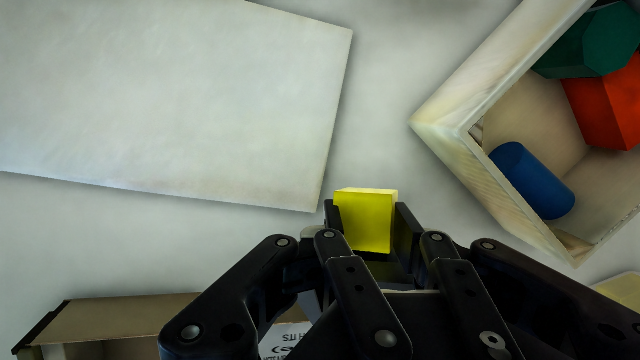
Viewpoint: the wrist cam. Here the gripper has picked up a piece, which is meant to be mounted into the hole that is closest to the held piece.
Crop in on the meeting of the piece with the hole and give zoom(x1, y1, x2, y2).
zoom(300, 140, 470, 310)
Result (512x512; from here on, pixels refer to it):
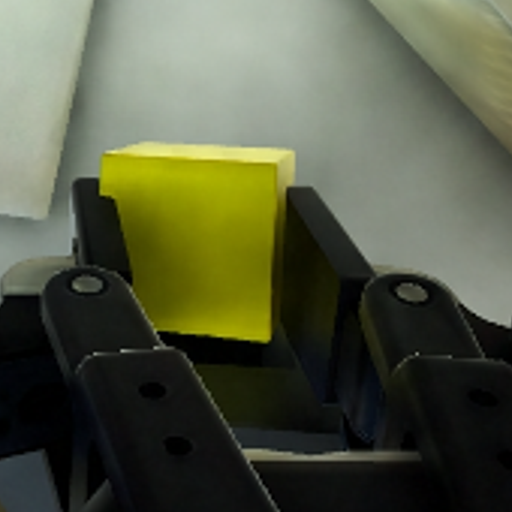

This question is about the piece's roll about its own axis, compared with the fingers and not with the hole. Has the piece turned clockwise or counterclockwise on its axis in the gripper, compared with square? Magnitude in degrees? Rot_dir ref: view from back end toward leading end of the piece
22° clockwise

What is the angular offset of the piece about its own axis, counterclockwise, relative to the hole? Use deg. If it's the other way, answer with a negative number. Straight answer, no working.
-16

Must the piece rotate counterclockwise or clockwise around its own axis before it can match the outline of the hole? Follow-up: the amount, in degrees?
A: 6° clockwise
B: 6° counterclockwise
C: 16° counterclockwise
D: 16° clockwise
C

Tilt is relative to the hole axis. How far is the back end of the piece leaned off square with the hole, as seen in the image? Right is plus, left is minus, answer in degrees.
-3°

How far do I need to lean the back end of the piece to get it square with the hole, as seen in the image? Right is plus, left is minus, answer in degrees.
3°

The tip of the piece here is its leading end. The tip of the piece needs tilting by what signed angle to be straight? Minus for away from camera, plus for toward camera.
-12°

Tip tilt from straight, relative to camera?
12° toward the camera.

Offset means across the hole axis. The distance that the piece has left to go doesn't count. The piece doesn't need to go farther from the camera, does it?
Yes, it does.

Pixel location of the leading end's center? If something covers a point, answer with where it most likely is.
[196, 312]

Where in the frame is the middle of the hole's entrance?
[197, 320]

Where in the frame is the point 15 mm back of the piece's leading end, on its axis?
[200, 230]

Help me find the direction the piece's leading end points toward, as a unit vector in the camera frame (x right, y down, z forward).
[-0.03, 1.00, 0.06]

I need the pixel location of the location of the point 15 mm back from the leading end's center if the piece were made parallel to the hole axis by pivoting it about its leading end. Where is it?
[204, 235]

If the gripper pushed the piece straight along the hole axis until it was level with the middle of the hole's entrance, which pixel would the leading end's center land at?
[193, 346]

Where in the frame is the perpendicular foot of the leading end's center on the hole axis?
[199, 288]

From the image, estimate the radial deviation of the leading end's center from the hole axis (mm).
10.7
